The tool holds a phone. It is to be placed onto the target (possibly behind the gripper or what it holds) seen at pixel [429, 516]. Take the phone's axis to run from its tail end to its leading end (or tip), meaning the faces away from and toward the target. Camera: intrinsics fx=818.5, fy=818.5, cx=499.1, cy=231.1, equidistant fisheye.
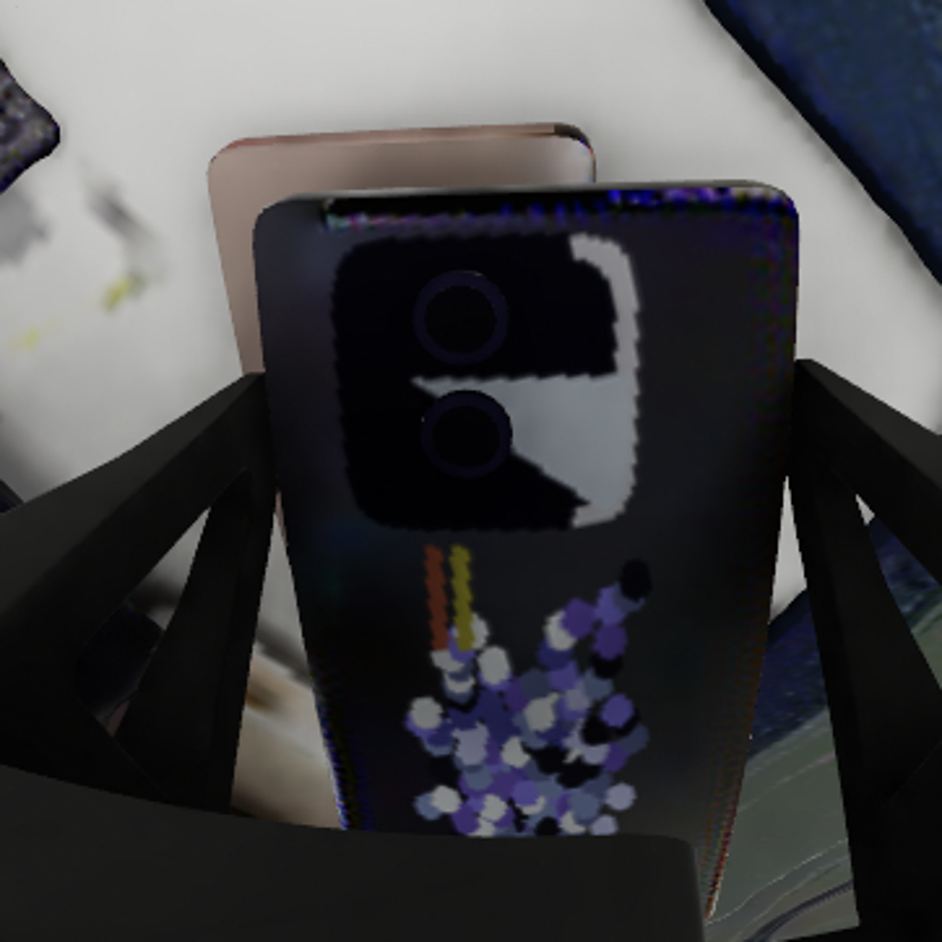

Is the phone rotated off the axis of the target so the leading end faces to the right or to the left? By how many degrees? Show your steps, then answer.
Leading end at (535, 654)
10 mm back along its center line: (535, 691)
If it were straight, that would be at (535, 699)
The difference has a component of 1.2 px to the left
At about 6.1 px/mm, that's 1.2 / 6.1 = 0.2 mm
Its tail end leans asin(0.2 / 10) = 1° that way, so its leading end points to the right
Answer: Right, 1°

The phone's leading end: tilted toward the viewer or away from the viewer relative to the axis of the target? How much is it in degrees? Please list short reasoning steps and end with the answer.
Leading end at (535, 654)
10 mm back along its center line: (535, 691)
If it were straight, that would be at (535, 699)
The difference has a component of 7.6 px toward the viewer
At about 3.48 px/mm, that's 7.6 / 3.48 = 2.2 mm
Its tail end leans asin(2.2 / 10) = 13° that way, so its leading end points away from the viewer
Answer: Away, 13°

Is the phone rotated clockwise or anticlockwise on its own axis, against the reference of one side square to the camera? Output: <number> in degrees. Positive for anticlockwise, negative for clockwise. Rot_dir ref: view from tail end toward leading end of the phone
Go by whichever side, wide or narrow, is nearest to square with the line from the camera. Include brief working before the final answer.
Across its leading end, its midline runs from (319, 649) to (752, 641)
Square to the camera, that would run from (318, 648) to (752, 642)
So it's rolled about 0°
Answer: 0

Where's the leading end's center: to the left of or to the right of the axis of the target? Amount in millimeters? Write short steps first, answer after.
Leading end at (535, 654), target at (429, 516)
Gap along the axis ≈ 38.5 mm
Pushed straight on, it lands at (534, 514)
Its miss has a component of 105.3 px to the right
Scale that way ≈ 4.76 px/mm
Offset = 105.3 / 4.76 = 22.1 mm
Answer: Right, 22.1 mm

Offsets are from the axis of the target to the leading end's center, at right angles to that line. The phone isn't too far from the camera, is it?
No, it isn't.

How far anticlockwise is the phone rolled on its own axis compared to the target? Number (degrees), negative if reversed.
0

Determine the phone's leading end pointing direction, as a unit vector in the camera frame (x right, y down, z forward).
[0.03, -0.15, 0.99]

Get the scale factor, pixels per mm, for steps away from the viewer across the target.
3.5

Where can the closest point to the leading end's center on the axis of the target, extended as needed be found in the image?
(408, 654)

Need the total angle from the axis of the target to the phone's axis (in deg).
13°
